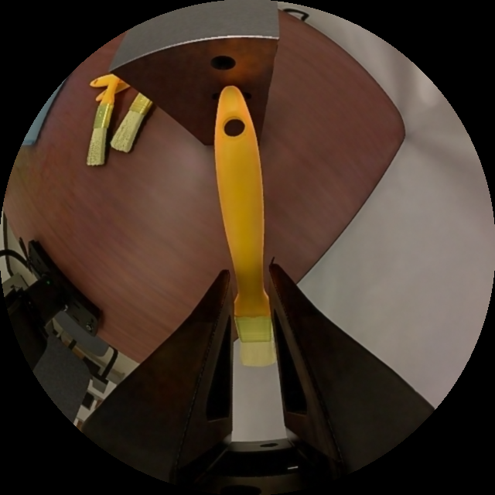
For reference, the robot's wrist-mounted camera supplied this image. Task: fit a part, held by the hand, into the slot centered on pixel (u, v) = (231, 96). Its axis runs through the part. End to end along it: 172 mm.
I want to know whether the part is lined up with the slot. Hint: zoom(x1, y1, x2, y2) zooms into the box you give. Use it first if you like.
zoom(120, 40, 320, 240)
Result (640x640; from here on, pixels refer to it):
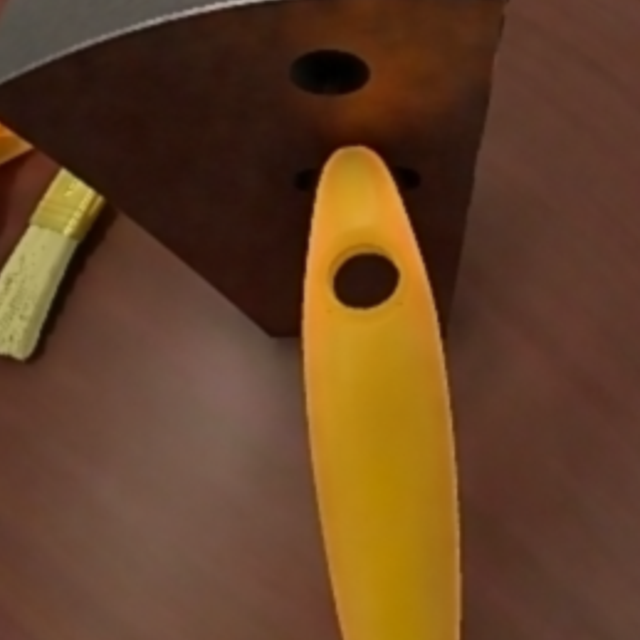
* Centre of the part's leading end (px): (351, 148)
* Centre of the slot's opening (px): (355, 179)
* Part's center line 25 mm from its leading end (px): (371, 343)
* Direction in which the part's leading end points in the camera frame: [-0.09, -0.88, -0.46]
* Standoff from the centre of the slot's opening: 0.18 cm
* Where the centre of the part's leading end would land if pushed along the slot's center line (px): (353, 137)

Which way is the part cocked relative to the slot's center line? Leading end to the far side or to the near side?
Near side

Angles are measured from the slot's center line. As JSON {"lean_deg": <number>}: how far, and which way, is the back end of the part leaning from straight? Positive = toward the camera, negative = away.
{"lean_deg": -7}

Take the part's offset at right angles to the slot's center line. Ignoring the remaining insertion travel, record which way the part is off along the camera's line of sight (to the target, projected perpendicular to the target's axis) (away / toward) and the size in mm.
Toward, 10.5 mm

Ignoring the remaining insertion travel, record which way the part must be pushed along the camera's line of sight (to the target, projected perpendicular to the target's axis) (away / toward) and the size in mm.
Away, 10.5 mm

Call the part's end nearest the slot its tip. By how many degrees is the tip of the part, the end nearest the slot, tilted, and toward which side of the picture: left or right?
9° to the left
